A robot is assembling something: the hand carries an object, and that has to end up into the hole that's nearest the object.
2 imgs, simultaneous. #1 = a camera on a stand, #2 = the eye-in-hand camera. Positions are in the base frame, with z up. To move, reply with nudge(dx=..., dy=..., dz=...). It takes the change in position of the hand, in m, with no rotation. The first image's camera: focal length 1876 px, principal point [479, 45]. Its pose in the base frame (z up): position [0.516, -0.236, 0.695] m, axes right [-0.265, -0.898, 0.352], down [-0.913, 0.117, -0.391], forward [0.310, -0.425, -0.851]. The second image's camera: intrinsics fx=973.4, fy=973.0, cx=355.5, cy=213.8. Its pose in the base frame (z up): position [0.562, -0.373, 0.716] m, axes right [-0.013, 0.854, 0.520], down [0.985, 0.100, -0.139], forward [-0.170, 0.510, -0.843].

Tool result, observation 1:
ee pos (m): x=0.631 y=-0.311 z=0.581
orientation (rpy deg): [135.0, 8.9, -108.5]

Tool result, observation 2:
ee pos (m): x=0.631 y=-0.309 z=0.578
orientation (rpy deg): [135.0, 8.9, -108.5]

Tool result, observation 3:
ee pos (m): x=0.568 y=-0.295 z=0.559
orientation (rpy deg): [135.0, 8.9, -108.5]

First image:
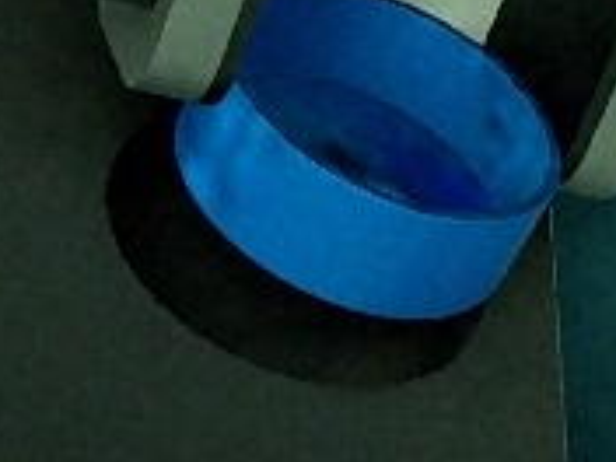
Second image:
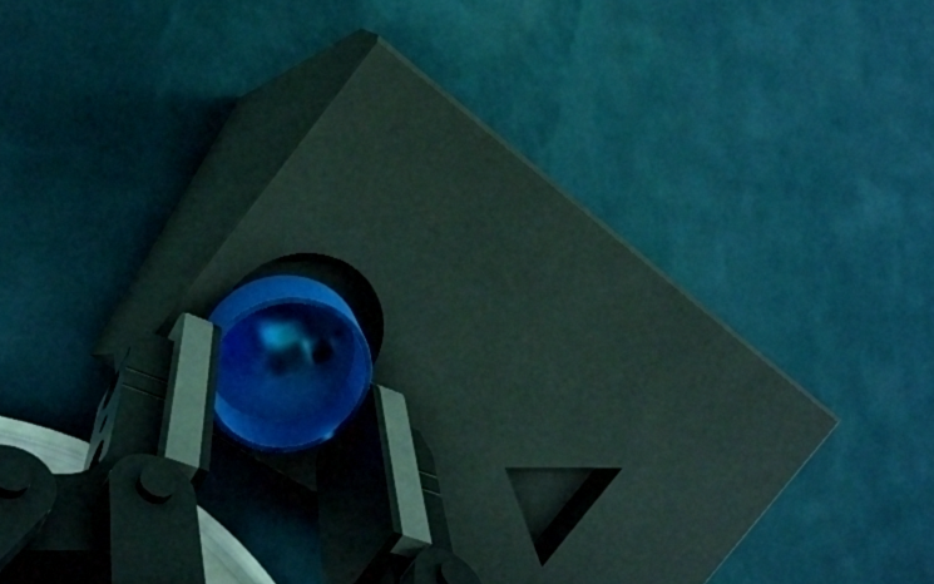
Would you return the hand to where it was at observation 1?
nudge(dx=0.063, dy=-0.016, dz=0.022)
